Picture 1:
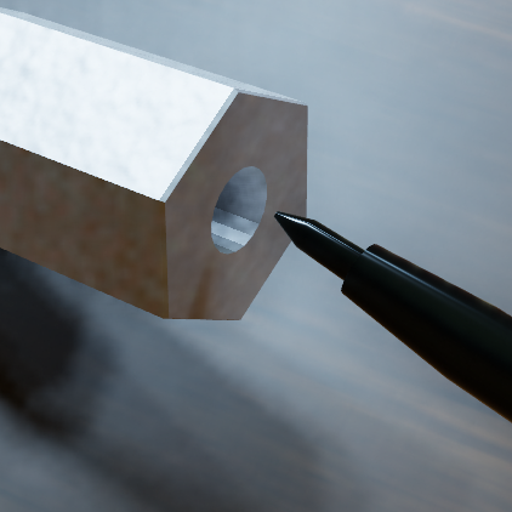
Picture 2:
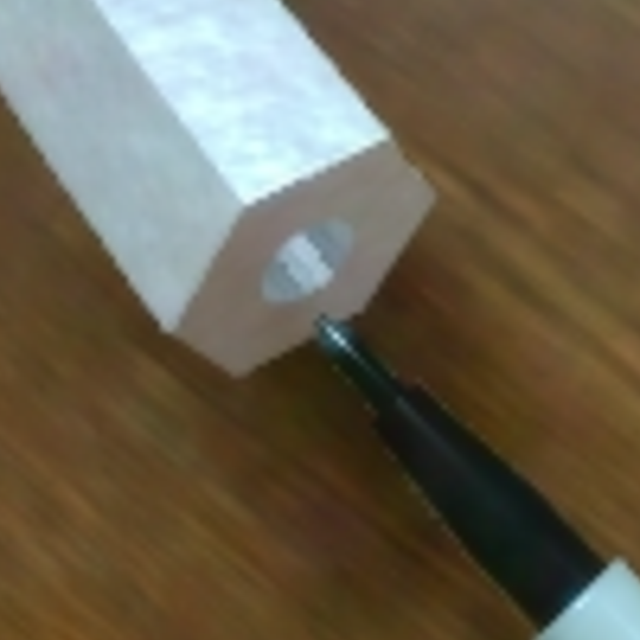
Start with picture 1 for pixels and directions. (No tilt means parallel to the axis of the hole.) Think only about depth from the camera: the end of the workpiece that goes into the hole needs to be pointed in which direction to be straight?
Away from the camera

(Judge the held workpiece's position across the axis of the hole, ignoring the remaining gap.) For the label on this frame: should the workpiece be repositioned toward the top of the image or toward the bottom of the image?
Bottom

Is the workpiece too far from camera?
No

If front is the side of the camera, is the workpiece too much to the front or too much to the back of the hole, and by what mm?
Too much to the front, 3.5 mm.

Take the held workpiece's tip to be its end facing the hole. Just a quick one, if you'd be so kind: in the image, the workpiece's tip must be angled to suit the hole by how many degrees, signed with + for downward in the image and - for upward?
+13°

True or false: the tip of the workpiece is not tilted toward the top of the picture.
False

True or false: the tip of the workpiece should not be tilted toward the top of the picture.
True
